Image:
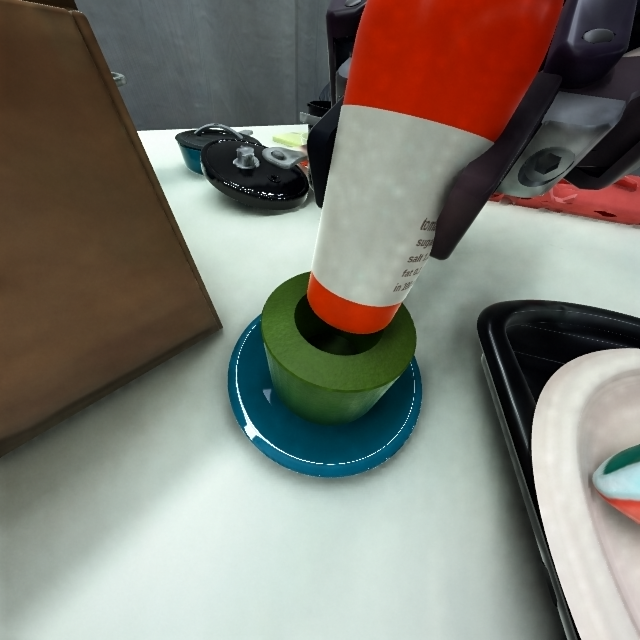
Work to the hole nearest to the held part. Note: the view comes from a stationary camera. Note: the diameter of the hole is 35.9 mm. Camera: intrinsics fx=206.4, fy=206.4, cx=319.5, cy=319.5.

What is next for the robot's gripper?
Swing the held part's back end 4° left and 9° toward the camera, pivoting on its bottom. Shift the held part 2 mm left and 3 mm toward the camera. Then guide it straight in.
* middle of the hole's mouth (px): (339, 315)
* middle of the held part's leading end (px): (347, 306)
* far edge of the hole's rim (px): (347, 287)
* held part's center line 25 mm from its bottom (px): (370, 246)
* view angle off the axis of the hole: 42°
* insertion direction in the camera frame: [-0.09, 0.64, 0.77]
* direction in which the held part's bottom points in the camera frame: [-0.20, 0.72, 0.66]
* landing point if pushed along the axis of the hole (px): (346, 311)
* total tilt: 10°
